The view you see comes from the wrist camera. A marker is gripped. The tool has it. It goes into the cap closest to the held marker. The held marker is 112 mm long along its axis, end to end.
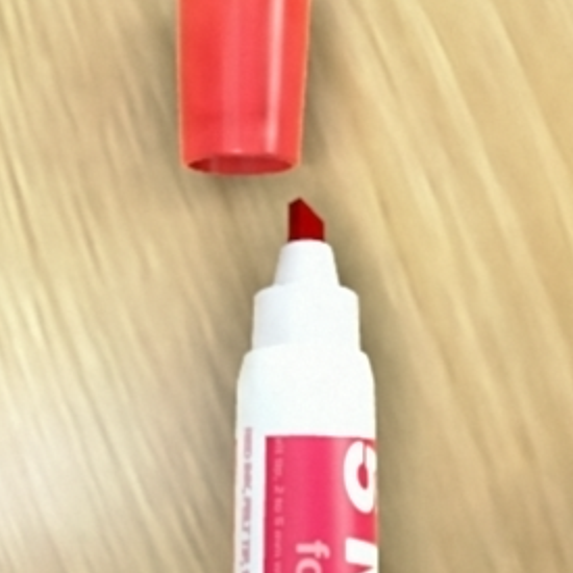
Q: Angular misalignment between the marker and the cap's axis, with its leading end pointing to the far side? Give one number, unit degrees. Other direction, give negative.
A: 16.5
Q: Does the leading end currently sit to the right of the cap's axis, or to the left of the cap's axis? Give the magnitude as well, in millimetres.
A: 8 mm right
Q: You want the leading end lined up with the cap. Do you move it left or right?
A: left
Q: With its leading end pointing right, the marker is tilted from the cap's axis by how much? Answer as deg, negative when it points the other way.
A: 1.0
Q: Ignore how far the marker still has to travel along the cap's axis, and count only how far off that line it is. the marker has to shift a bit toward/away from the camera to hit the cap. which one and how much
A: toward, 3 mm
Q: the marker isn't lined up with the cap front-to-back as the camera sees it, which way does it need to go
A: forward, toward the camera
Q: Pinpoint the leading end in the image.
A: (301, 202)
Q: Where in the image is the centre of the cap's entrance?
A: (239, 165)
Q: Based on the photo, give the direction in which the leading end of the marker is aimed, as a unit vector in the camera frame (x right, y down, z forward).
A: [0.00, -0.95, 0.32]
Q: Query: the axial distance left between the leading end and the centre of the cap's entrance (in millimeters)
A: 4
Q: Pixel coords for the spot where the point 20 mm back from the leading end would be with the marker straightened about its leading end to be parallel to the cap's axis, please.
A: (301, 355)
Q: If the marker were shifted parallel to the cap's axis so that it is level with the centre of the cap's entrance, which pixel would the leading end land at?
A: (301, 170)
